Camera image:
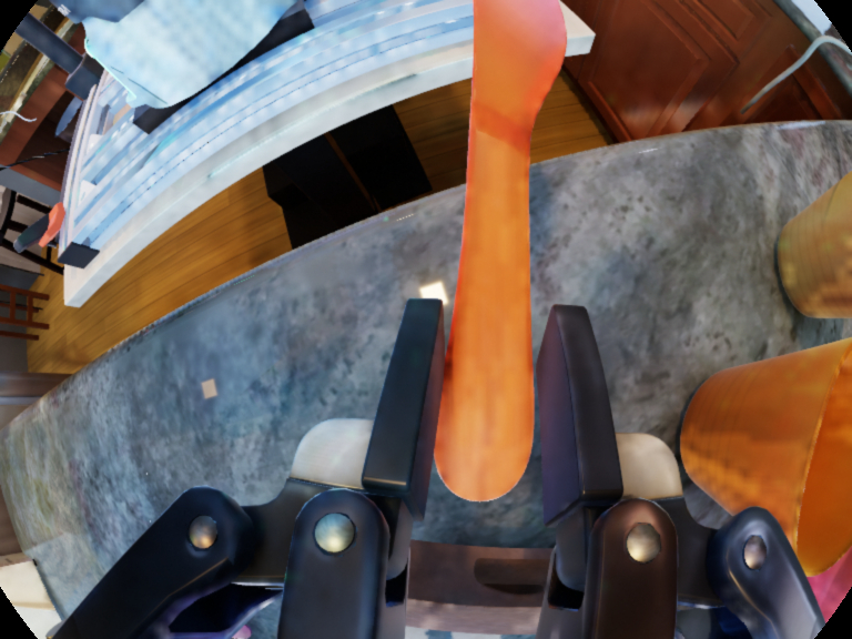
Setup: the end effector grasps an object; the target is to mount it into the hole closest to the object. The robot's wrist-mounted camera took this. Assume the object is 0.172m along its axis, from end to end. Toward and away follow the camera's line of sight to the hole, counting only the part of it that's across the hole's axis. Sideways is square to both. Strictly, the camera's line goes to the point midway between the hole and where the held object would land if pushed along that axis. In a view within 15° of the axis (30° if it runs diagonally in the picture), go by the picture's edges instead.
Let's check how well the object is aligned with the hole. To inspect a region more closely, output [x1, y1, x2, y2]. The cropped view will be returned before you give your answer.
[240, 109, 770, 639]
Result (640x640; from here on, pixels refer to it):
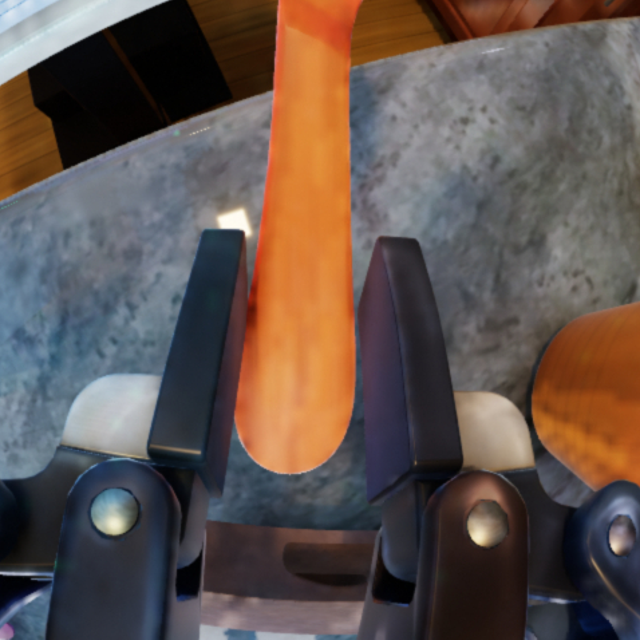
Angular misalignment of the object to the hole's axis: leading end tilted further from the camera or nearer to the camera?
Nearer
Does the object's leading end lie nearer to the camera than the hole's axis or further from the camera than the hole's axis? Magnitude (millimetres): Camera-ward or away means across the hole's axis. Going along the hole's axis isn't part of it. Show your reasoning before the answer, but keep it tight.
Leading end at [284, 465], hole at [337, 564]
Gap along the axis ≈ 34.8 mm
Pushed straight in, it lands at [271, 533]
Its miss has a component of 11.6 px further from the camera
Scale that way ≈ 3.13 px/mm
Offset = 11.6 / 3.13 = 3.7 mm
Answer: Further, 3.7 mm
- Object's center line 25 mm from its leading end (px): [298, 367]
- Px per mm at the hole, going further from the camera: 3.2
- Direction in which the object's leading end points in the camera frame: [-0.04, 0.98, 0.21]
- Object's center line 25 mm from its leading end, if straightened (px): [298, 385]
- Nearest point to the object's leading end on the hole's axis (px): [371, 502]
